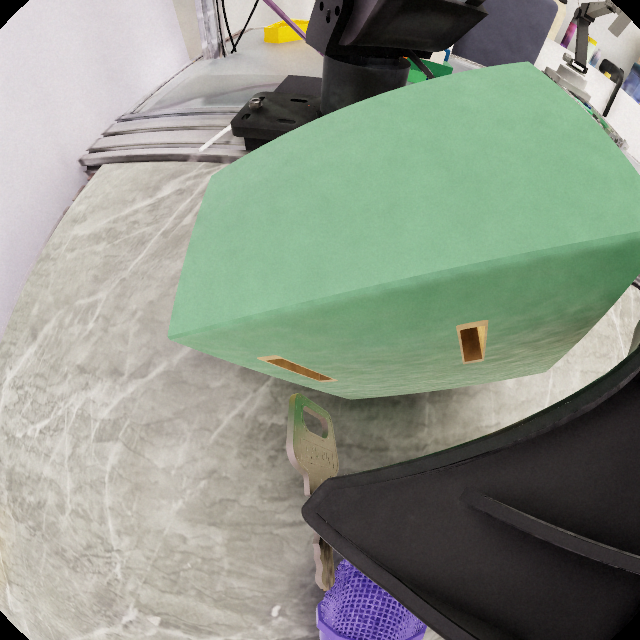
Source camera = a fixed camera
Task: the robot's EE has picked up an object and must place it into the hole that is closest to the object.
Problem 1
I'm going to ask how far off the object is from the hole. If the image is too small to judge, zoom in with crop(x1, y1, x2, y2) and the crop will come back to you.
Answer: crop(70, 250, 460, 640)
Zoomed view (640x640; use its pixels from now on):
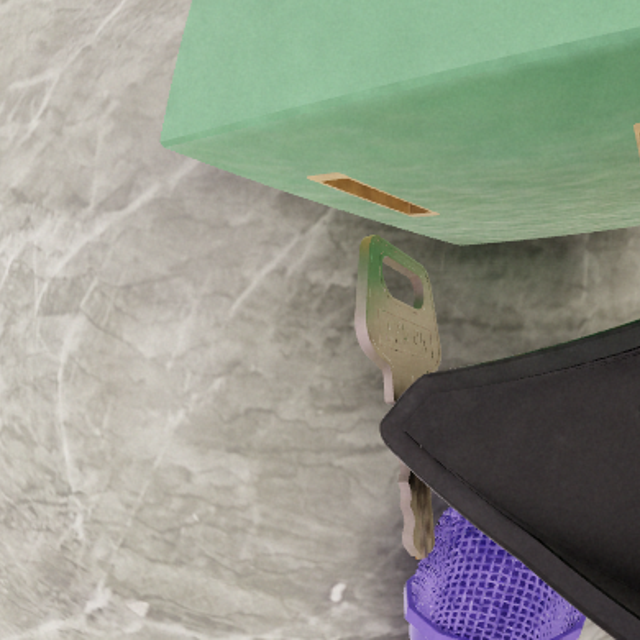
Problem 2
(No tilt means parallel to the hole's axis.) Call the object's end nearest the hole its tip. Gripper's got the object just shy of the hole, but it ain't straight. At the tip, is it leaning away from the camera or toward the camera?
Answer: Away
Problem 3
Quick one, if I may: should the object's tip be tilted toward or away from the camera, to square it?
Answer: Toward
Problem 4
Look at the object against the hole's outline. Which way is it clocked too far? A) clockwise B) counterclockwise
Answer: A
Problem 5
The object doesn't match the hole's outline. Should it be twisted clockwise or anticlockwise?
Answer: anticlockwise
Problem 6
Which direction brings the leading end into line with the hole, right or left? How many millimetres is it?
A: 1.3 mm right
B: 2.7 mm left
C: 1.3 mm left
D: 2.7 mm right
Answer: B
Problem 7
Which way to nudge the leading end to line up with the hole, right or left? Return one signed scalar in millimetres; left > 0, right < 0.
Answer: 2.7
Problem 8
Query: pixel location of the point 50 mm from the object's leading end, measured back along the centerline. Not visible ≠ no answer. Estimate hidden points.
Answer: [420, 549]
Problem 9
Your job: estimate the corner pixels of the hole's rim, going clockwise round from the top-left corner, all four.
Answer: [319, 181], [347, 177], [432, 212], [408, 214]
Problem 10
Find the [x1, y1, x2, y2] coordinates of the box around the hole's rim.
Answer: [319, 177, 432, 214]
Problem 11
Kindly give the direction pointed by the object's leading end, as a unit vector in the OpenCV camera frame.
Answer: [-0.07, -0.77, 0.63]
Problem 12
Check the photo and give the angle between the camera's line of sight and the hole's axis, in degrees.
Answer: 77 deg
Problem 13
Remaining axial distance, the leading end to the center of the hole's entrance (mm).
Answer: 9.5 mm
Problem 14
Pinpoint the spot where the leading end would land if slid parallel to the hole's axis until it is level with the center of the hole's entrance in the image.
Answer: [398, 198]
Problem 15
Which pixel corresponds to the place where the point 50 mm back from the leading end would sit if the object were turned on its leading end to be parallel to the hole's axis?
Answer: [395, 524]
